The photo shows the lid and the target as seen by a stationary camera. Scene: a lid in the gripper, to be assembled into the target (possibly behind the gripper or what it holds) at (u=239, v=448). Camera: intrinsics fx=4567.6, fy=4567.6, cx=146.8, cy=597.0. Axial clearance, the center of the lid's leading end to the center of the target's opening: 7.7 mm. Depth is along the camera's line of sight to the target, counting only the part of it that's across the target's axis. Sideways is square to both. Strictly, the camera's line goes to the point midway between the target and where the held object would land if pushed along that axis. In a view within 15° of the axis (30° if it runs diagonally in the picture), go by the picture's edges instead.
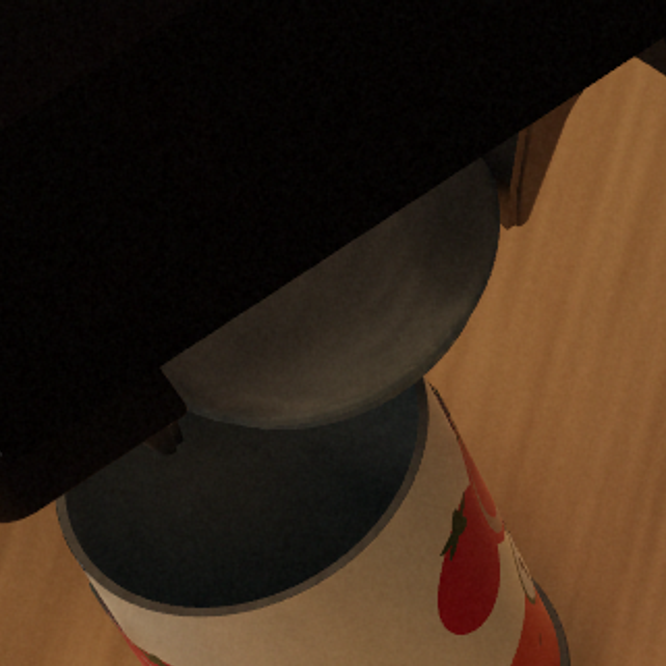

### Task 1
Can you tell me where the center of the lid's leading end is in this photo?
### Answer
(308, 271)
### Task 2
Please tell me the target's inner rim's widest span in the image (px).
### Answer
374 px
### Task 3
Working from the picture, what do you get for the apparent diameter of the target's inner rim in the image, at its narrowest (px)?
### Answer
287 px
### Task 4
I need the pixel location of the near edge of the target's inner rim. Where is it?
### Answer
(310, 579)
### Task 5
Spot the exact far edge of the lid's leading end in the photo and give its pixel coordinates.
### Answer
(235, 143)
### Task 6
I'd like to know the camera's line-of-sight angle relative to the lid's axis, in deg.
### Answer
35°
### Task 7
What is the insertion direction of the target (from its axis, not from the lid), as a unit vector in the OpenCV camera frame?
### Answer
[0.34, 0.52, 0.78]
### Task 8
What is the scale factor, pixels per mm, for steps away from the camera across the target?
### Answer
6.9
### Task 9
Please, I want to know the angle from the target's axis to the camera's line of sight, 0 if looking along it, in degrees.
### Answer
39°
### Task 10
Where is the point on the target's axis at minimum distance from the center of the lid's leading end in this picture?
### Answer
(217, 410)
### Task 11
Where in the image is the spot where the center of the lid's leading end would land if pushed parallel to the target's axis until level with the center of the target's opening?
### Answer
(329, 310)
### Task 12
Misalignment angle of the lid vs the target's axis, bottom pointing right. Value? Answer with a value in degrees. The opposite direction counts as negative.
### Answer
-1
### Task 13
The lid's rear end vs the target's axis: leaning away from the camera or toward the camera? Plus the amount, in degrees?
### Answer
toward, 6°
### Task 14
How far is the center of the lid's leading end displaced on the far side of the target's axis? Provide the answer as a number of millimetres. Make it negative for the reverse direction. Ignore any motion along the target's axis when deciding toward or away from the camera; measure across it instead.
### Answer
11.1
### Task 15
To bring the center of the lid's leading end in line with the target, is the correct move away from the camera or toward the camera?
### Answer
toward
